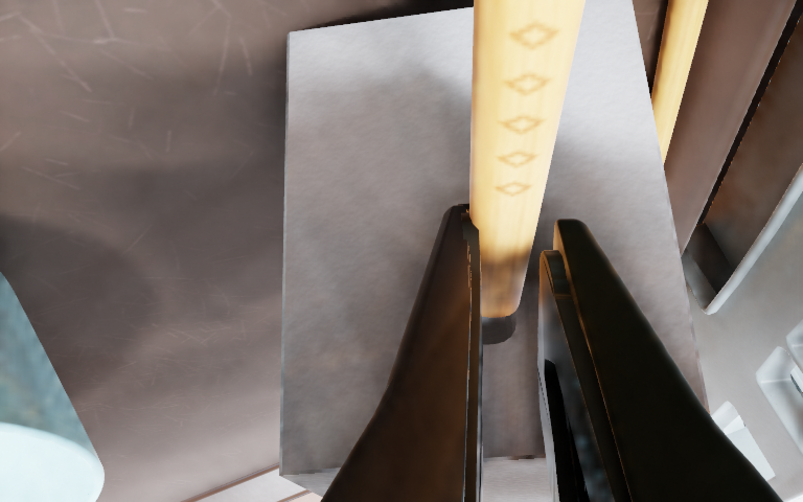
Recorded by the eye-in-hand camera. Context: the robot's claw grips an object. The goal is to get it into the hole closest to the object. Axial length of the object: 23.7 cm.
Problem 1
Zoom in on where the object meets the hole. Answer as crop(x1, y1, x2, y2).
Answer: crop(420, 210, 590, 380)
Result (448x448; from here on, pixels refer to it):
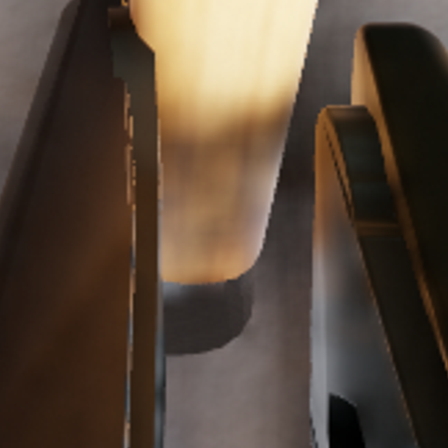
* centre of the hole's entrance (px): (177, 281)
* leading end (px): (193, 227)
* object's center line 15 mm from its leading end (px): (206, 118)
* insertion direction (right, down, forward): [0.16, 0.39, 0.91]
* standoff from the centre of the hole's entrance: 3 mm
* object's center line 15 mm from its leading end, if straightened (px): (175, 117)
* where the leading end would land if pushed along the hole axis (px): (196, 245)
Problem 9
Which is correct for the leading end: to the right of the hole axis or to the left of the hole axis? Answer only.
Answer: right
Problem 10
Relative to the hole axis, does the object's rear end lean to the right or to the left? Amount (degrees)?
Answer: right, 5 deg
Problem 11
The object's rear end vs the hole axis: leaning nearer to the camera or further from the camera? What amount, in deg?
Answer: nearer, 1 deg
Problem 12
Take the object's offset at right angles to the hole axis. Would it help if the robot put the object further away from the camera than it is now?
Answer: No
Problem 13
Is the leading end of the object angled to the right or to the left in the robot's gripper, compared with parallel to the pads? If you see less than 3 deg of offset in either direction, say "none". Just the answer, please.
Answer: none
